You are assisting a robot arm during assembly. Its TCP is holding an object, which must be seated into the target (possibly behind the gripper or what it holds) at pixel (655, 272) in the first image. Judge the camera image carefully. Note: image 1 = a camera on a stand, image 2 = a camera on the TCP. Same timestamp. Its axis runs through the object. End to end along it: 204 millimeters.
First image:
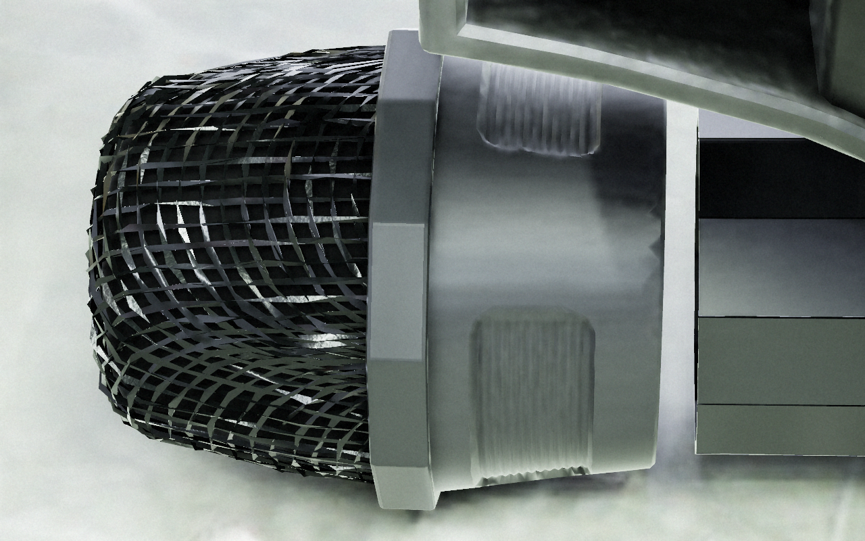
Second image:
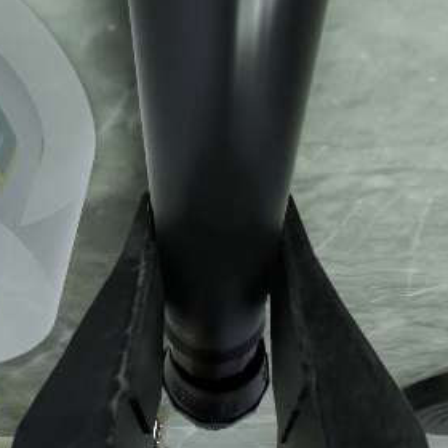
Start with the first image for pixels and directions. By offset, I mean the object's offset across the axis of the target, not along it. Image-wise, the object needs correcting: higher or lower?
Higher

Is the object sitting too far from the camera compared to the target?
Yes

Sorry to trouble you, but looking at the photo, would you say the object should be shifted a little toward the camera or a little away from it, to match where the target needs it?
toward

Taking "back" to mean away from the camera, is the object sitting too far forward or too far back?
too far back

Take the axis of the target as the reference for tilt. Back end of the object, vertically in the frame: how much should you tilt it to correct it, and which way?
2°, down

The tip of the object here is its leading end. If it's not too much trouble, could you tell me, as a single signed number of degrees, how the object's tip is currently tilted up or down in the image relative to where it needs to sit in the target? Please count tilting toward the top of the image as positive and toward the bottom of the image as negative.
-2°

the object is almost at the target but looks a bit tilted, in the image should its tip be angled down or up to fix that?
its tip should be angled up.
